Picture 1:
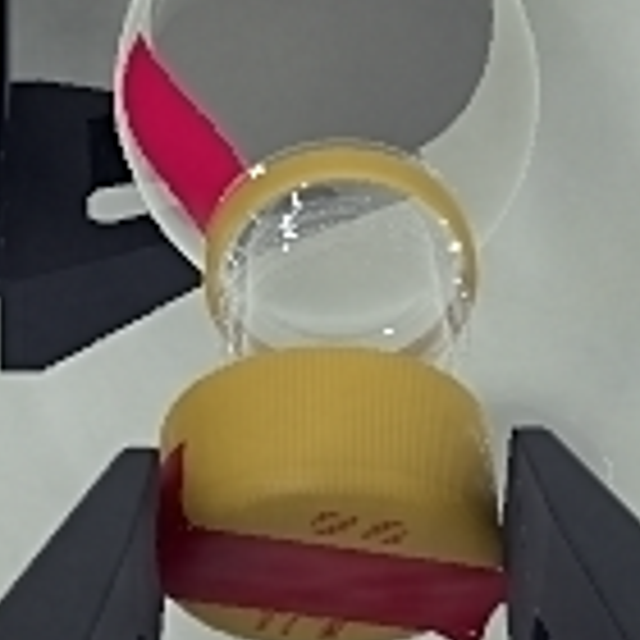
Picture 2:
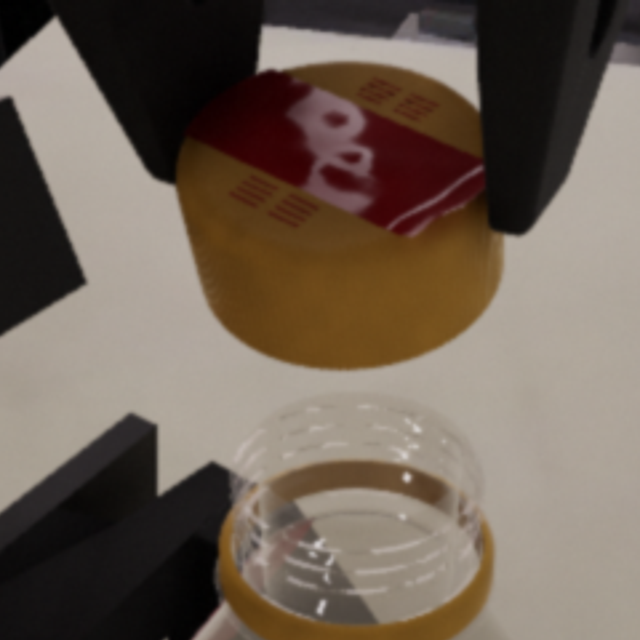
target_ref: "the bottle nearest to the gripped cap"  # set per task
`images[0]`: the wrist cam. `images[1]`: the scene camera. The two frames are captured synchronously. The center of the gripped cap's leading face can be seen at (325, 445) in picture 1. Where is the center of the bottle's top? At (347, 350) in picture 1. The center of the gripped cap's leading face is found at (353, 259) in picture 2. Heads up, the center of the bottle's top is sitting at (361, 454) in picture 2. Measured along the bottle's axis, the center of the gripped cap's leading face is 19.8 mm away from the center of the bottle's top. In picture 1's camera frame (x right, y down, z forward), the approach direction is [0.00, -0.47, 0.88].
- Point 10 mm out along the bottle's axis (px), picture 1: (350, 413)
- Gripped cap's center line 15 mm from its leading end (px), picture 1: (328, 604)
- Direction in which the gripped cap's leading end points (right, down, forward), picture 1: [0.00, -0.69, 0.72]
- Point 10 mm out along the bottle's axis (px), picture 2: (361, 374)
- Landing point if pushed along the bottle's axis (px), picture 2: (354, 424)
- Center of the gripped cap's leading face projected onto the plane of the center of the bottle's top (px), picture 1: (320, 313)

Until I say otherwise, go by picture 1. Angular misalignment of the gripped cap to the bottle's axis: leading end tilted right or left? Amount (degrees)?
Right, 1°

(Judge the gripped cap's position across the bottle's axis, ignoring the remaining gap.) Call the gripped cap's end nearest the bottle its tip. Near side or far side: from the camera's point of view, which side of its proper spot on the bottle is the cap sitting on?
Near side

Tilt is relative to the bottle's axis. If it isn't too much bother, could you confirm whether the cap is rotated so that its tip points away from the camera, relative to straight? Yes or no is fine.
No
